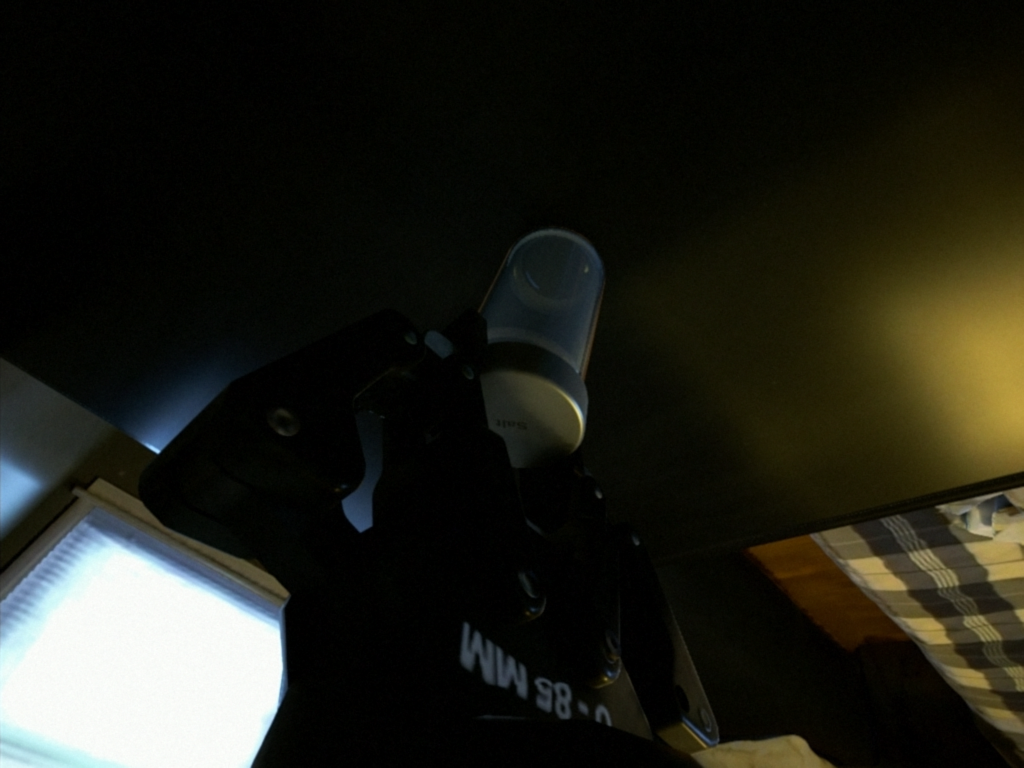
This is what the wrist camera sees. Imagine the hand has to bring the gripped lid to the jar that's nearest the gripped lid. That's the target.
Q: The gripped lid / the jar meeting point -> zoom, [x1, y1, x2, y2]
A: [390, 240, 610, 460]
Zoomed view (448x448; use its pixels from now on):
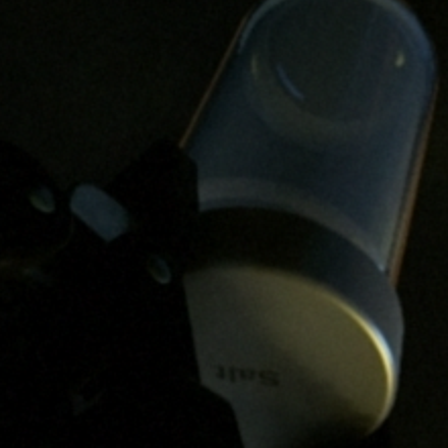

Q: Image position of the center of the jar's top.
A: (255, 294)

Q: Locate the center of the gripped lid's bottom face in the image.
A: (262, 315)

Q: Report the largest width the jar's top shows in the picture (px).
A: 257

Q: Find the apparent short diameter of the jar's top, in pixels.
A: 182

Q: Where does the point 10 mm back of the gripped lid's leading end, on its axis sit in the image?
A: (251, 360)

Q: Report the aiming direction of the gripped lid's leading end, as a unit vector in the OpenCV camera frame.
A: [0.18, -0.67, 0.72]

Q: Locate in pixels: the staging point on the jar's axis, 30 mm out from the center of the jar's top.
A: (206, 435)

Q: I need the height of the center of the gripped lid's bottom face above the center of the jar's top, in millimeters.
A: 3.9

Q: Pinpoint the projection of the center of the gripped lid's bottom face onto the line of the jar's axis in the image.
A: (250, 310)

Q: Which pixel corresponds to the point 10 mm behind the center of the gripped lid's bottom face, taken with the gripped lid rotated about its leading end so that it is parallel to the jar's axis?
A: (247, 359)

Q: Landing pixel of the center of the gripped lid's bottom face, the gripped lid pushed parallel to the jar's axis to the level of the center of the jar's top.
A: (268, 298)

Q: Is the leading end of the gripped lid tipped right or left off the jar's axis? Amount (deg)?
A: 3° left

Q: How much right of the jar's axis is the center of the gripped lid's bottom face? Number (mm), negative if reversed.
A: +2.1

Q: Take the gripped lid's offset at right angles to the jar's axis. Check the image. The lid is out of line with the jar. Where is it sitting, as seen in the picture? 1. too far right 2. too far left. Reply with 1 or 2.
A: 1
